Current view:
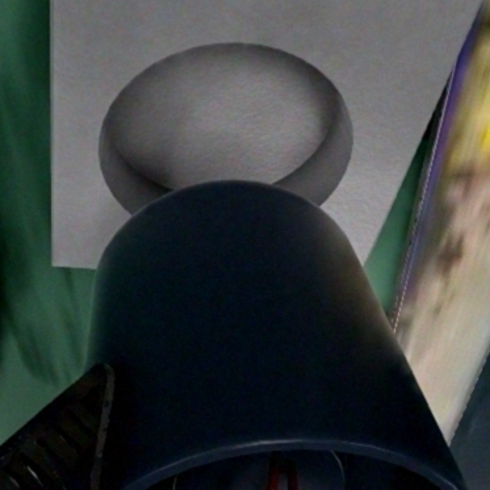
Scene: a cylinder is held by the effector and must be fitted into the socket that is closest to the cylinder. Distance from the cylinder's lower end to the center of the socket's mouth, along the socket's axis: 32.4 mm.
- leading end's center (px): [224, 289]
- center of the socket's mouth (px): [225, 155]
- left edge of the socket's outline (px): [100, 168]
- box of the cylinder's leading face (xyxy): [94, 176, 353, 383]
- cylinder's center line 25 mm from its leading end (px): [237, 366]
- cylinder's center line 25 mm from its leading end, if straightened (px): [233, 381]
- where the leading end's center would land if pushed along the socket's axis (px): [216, 198]

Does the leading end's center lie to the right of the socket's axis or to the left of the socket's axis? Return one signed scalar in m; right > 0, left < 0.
-0.0035

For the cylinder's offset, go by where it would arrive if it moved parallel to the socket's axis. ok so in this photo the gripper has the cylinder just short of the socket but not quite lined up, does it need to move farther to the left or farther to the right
farther to the right

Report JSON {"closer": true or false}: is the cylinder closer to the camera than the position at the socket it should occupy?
{"closer": false}

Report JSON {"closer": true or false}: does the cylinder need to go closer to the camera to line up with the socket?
{"closer": true}

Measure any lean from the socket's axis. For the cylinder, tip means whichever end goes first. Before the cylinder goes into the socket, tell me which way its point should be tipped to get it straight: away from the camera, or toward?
Toward

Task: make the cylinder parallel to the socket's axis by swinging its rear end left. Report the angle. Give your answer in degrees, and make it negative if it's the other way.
+3
